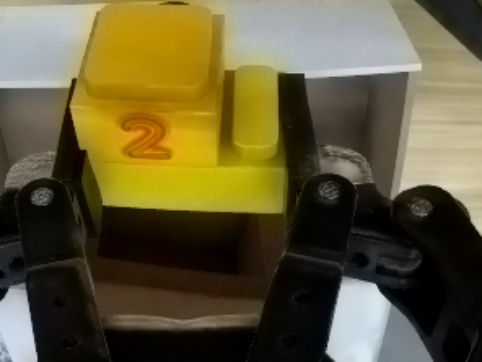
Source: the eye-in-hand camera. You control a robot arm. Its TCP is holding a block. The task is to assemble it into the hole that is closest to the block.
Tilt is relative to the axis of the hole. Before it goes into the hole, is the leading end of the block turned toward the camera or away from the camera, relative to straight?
away

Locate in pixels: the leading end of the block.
x=192, y=161

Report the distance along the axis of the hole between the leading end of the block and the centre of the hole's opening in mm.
36 mm

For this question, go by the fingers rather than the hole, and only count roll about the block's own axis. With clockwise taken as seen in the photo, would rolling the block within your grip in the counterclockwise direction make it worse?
No

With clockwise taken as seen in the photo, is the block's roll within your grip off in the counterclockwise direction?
No

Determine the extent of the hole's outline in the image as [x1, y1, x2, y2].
[97, 177, 266, 277]

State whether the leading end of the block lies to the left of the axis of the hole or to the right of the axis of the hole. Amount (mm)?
3 mm left

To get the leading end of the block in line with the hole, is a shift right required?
yes

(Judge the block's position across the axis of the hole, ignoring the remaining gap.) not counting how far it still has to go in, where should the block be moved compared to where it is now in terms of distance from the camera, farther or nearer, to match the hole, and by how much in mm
farther, 11 mm

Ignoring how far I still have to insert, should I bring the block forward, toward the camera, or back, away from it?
I should bring it back.

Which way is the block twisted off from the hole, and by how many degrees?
Clockwise, 4°

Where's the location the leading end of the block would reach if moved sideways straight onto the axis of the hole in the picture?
x=209, y=139

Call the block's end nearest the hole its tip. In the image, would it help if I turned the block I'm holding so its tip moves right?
No

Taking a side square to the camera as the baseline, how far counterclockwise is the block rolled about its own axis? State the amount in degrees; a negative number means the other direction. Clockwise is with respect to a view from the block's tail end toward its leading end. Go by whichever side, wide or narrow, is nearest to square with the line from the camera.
-7

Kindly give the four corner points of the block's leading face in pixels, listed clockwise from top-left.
x=112, y=112, x=282, y=118, x=283, y=214, x=93, y=205

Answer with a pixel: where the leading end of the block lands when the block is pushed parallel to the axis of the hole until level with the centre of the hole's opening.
x=166, y=249

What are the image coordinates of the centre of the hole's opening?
x=182, y=227
